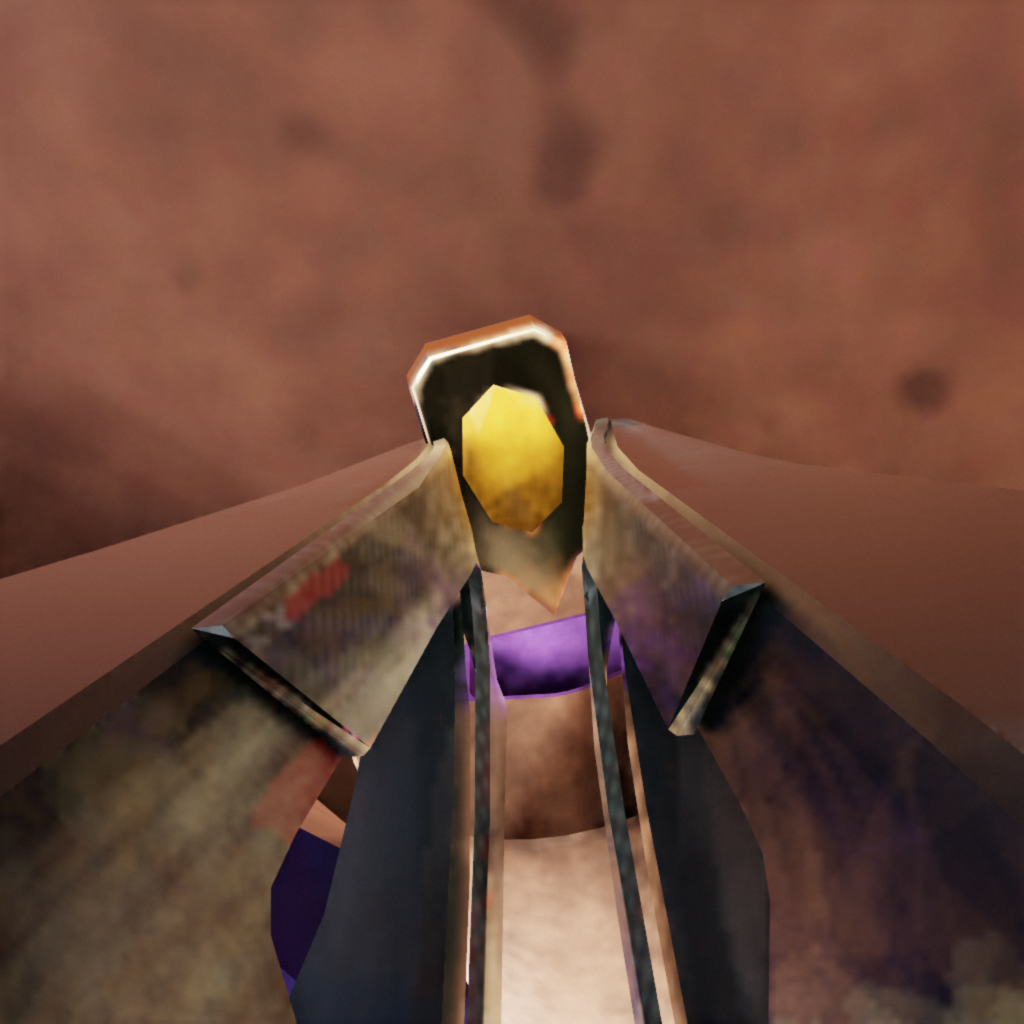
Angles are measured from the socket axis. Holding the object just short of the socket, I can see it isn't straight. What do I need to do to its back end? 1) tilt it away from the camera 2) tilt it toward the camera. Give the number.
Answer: 2
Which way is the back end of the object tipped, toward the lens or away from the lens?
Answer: Away from the lens
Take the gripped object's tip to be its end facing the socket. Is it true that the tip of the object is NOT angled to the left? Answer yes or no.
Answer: no
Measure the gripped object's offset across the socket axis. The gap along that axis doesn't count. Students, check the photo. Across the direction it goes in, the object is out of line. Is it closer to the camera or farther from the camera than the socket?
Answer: Closer
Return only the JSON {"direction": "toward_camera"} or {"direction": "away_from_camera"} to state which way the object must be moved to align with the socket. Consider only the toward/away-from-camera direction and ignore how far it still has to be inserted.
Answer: {"direction": "away_from_camera"}
